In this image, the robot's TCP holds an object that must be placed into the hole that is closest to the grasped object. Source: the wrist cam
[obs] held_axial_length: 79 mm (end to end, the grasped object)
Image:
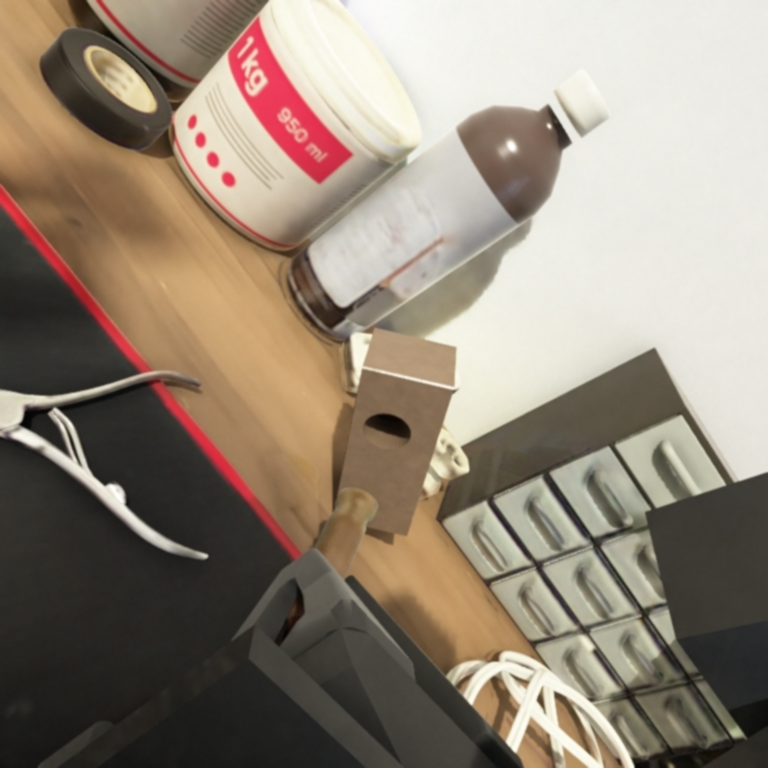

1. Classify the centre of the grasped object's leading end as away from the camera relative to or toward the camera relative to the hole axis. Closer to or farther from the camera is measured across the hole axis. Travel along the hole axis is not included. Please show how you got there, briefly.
Leading end at [359, 499], hole at [386, 431]
Gap along the axis ≈ 34.9 mm
Pushed straight in, it lands at [373, 439]
Its miss has a component of 10.8 px away from the camera
Scale that way ≈ 1.82 px/mm
Offset = 10.8 / 1.82 = 5.9 mm
So: away
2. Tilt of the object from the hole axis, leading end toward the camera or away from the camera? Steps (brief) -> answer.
Leading end at [359, 499]
20 mm back along its center line: [341, 541]
If it were straight, that would be at [349, 541]
The difference has a component of 2.8 px away from the camera
At about 1.91 px/mm, that's 2.8 / 1.91 = 1.5 mm
Its tail end leans asin(1.5 / 20) = 4° that way, so its leading end points toward the camera
So: toward
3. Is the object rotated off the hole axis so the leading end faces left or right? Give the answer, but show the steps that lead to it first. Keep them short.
Leading end at [359, 499]
20 mm back along its center line: [341, 541]
If it were straight, that would be at [349, 541]
The difference has a component of 7.7 px left
At about 2.91 px/mm, that's 7.7 / 2.91 = 2.6 mm
Its tail end leans asin(2.6 / 20) = 7° that way, so its leading end points right
So: right
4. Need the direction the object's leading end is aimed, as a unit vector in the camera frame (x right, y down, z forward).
[0.28, -0.57, 0.77]
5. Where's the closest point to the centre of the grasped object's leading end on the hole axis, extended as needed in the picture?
[374, 490]
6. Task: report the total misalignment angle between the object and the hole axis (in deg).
9 deg
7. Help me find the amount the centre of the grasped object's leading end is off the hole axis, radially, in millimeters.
7.6 mm
